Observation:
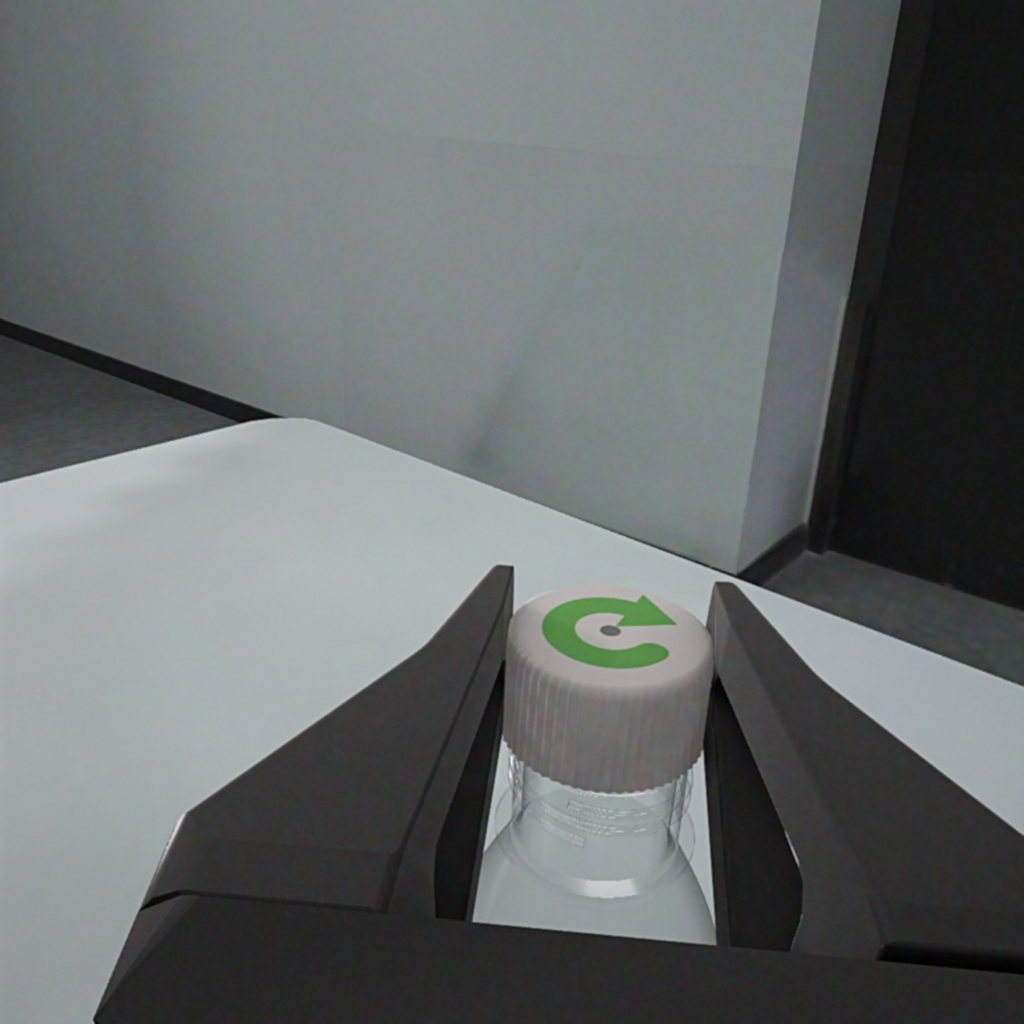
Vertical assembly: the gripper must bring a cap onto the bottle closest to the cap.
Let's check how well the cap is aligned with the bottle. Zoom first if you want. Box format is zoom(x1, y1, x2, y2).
zoom(510, 550, 810, 850)
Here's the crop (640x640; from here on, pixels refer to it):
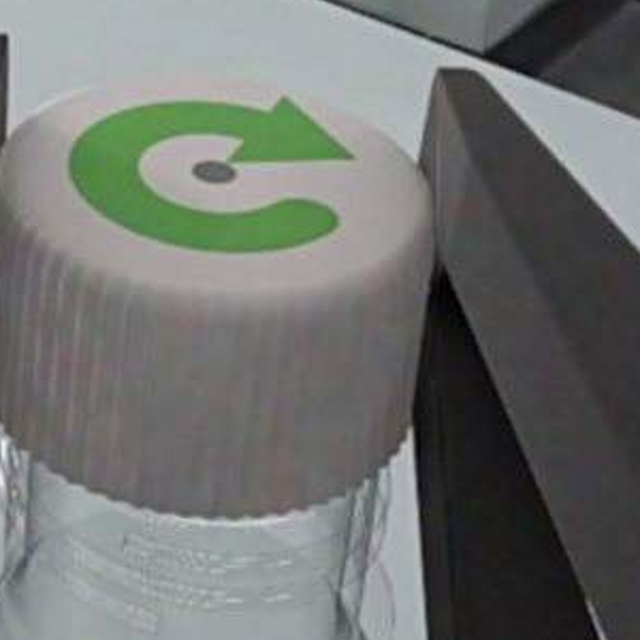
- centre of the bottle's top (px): (197, 406)
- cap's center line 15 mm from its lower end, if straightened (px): (211, 195)

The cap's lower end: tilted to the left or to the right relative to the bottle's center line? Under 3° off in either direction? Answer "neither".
neither
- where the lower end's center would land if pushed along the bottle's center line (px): (190, 417)

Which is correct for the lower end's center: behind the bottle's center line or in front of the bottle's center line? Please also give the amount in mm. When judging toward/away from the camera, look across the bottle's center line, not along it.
in front, 1.5 mm

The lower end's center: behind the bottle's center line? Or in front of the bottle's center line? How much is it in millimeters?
in front, 1.5 mm

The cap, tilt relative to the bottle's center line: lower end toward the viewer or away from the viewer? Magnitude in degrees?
0°
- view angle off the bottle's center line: 54°
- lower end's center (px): (194, 374)

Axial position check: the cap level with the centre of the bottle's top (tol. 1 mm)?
no
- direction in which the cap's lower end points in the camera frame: [-0.05, 0.91, 0.41]
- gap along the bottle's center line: 3.8 mm
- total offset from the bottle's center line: 1.6 mm
